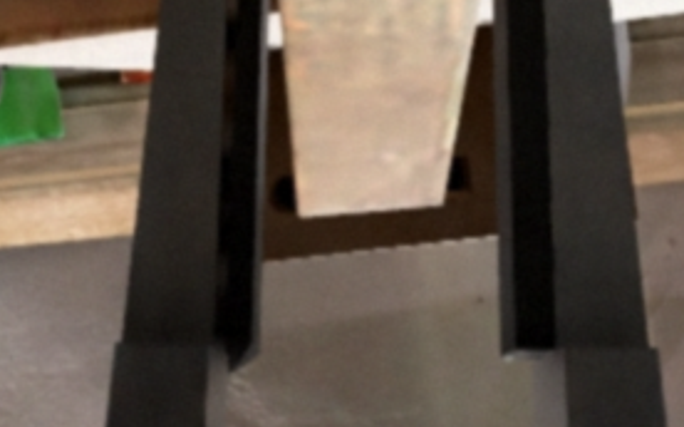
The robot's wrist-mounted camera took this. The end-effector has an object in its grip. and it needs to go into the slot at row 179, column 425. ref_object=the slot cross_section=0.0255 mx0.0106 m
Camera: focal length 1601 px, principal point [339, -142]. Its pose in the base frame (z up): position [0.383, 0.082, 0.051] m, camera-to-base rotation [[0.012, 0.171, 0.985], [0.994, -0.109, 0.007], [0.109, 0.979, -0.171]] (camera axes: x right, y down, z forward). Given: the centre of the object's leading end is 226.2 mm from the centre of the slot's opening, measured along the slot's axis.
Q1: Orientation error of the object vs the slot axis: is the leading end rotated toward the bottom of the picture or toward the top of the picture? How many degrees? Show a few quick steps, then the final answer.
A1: Leading end at [368, 193]
50 mm back along its center line: [374, 60]
If it were straight, that would be at [371, 208]
The difference has a component of 147.8 px toward the top of the picture
At about 9.13 px/mm, that's 147.8 / 9.13 = 16.2 mm
Its back end leans asin(16.2 / 50) = 19° that way, so its leading end points toward the bottom of the picture
Answer: 19° down

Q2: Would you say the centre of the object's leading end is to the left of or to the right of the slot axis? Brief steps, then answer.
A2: Leading end at [368, 193], slot at [425, 179]
Gap along the axis ≈ 226.2 mm
Pushed straight in, it lands at [363, 165]
Its miss has a component of 61.2 px to the left
Scale that way ≈ 3.58 px/mm
Offset = 61.2 / 3.58 = 17.1 mm
Answer: Left

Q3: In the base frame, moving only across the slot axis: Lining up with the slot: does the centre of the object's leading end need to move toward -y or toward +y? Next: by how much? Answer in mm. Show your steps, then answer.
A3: Move to the right ≈ 17.1 mm, along [0.00, 0.99, 0.11]
Move toward the bottom of the picture ≈ 4.0 mm, along [0.00, -0.11, 0.99]
y: 17.1 × 0.99 + 4.0 × -0.11 = 16.5 mm
Answer: 16.5 mm +y

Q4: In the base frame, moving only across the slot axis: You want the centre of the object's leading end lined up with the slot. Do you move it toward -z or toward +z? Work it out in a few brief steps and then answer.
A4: Move to the right ≈ 17.1 mm, along [0.00, 0.99, 0.11]
Move toward the bottom of the picture ≈ 4.0 mm, along [0.00, -0.11, 0.99]
z: 17.1 × 0.11 + 4.0 × 0.99 = 5.8 mm
Answer: +z

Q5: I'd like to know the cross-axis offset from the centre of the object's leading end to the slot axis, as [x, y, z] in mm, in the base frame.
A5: [0.0, 16.5, 5.9]

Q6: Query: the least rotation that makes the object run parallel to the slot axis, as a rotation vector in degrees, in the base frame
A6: [0, 19, 3]

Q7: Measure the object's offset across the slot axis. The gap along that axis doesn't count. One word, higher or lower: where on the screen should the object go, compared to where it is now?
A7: lower

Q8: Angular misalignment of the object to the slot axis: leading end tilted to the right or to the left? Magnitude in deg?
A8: 1° left

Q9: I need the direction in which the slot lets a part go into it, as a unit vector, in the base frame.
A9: [1.00, 0.00, 0.00]

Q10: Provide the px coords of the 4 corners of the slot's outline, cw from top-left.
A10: [377, 165], [468, 155], [472, 194], [382, 204]

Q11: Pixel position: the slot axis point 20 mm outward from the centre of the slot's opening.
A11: [428, 181]

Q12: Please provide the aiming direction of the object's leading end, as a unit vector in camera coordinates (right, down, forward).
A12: [0.00, 0.48, 0.88]
